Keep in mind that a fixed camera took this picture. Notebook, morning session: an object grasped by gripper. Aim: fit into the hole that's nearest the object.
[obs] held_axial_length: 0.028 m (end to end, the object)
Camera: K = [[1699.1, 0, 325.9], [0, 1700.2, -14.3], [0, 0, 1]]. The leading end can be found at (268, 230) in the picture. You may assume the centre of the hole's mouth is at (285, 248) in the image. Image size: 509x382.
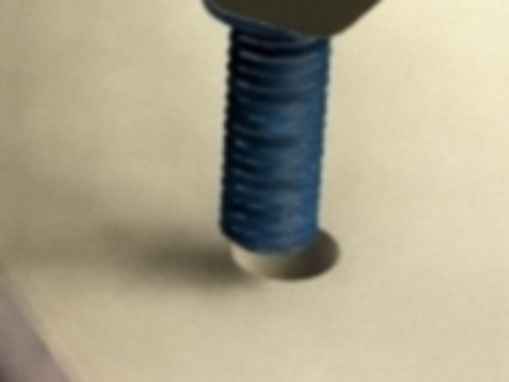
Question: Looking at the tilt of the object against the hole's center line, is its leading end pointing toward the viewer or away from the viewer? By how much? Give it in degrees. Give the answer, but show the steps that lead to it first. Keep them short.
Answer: If it were straight, the object would be seen about 57° from end-on
It's seen about 58° from end-on
Its back end leans 58 - 57 = 1° away from the viewer, so its leading end points toward the viewer
=> toward, 1 degree
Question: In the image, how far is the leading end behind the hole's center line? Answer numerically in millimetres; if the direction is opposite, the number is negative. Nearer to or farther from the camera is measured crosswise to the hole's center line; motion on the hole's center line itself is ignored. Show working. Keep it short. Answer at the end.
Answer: Leading end at (268, 230), hole at (285, 248)
Gap along the axis ≈ 4.6 mm
Pushed straight in, it lands at (265, 277)
Its miss has a component of 29.2 px toward the viewer
Scale that way ≈ 6.76 px/mm
Offset = 29.2 / 6.76 = 4.3 mm
=> -4.3
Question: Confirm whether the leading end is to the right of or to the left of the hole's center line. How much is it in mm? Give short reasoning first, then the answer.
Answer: Leading end at (268, 230), hole at (285, 248)
Gap along the axis ≈ 4.6 mm
Pushed straight in, it lands at (265, 277)
Its miss has a component of 18.2 px to the left
Scale that way ≈ 11.89 px/mm
Offset = 18.2 / 11.89 = 1.5 mm
=> left, 1.5 mm
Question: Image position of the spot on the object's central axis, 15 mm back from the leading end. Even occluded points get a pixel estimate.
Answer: (278, 66)
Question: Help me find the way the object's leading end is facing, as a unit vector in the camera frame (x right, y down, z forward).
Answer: [-0.07, 0.91, 0.40]
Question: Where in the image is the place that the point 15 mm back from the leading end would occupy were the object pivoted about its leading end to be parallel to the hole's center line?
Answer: (275, 67)
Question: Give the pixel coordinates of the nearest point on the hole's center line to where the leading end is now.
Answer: (287, 202)
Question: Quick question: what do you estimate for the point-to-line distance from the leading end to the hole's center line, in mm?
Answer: 4.6 mm
